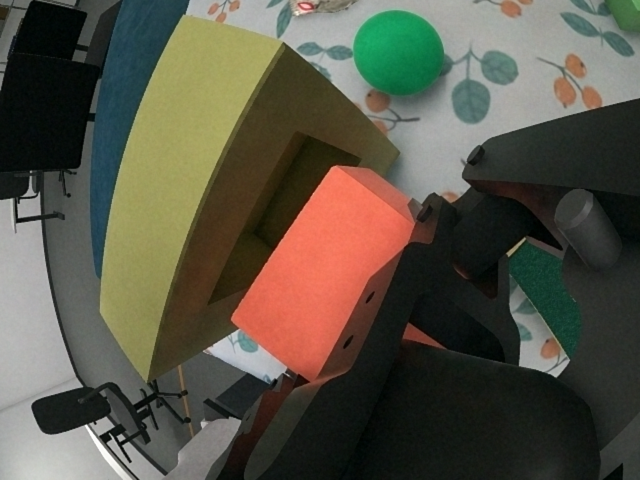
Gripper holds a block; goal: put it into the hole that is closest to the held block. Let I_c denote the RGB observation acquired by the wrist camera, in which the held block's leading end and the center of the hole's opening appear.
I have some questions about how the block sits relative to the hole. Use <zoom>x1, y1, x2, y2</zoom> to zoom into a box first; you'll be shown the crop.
<zoom>140, 0, 510, 370</zoom>
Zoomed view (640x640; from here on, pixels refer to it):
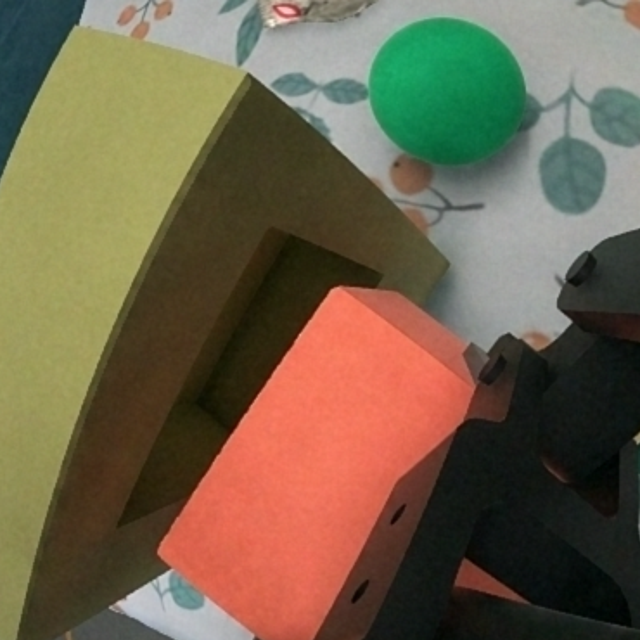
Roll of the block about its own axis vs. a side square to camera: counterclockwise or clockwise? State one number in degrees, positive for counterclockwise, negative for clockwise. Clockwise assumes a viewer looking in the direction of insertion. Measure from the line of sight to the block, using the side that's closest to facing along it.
23
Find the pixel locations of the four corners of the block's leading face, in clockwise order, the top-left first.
(334, 282), (394, 289), (268, 460), (153, 553)
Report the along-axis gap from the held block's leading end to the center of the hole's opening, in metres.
0.006 m
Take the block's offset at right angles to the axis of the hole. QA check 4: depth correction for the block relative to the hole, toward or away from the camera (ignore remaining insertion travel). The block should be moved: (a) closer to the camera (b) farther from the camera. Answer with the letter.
a
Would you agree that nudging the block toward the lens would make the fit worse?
No
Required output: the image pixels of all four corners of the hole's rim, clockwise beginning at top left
(269, 225), (384, 274), (263, 461), (114, 530)
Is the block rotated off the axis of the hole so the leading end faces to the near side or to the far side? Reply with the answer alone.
near side
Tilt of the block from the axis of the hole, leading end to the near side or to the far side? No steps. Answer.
near side
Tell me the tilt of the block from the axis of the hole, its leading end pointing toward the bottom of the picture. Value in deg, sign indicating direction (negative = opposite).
0
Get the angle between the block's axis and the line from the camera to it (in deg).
81°
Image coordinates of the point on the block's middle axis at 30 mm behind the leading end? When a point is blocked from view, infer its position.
(383, 480)
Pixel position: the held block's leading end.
(289, 403)
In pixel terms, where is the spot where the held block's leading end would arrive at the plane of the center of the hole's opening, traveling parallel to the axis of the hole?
(270, 387)
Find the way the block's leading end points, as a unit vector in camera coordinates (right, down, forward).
[-0.77, -0.63, 0.10]
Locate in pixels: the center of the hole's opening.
(264, 384)
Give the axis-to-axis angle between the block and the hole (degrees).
8°
